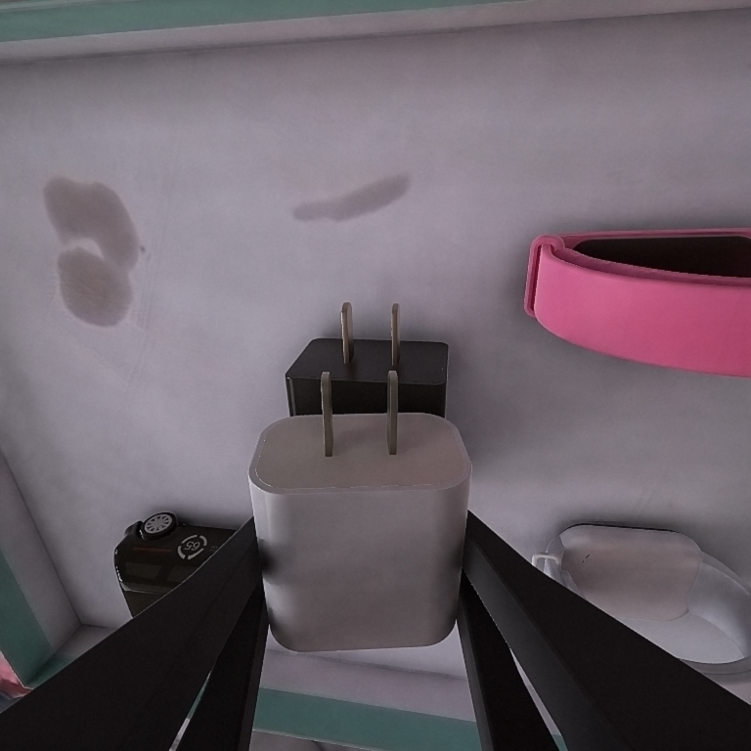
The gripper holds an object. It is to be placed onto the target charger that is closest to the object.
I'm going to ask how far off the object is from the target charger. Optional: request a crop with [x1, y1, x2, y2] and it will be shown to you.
[240, 320, 600, 680]
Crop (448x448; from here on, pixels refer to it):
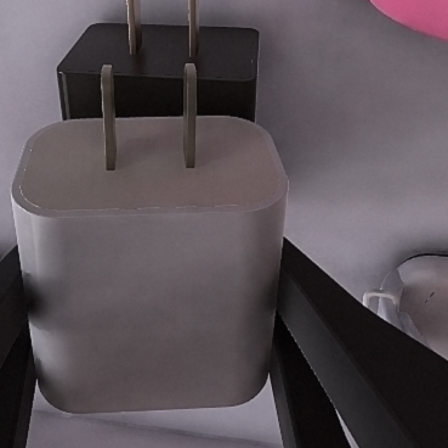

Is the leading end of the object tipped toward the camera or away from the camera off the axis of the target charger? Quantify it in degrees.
away, 4°

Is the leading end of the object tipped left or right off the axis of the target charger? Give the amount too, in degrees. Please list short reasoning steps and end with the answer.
Leading end at (150, 207)
20 mm back along its center line: (152, 282)
If it were straight, that would be at (127, 283)
The difference has a component of 23.7 px right
At about 5.87 px/mm, that's 23.7 / 5.87 = 4.0 mm
Its back end leans asin(4.0 / 20) = 12° that way, so its leading end points left
So: left, 12°

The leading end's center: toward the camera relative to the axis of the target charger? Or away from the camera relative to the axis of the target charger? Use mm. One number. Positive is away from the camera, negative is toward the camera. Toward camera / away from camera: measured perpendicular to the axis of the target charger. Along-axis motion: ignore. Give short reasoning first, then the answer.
Leading end at (150, 207), target charger at (155, 185)
Gap along the axis ≈ 7.6 mm
Pushed straight on, it lands at (157, 184)
Its miss has a component of 1.2 px toward the camera
Scale that way ≈ 3.73 px/mm
Offset = 1.2 / 3.73 = 0.3 mm
So: -0.3

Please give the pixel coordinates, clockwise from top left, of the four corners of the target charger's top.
(55, 71), (254, 83), (242, 285), (77, 266)

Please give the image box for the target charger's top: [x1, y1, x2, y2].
[55, 71, 254, 285]

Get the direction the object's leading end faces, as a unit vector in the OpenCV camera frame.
[-0.05, -0.42, 0.91]

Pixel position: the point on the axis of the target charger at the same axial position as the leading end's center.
(148, 208)

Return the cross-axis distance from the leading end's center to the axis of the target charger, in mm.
0.4 mm
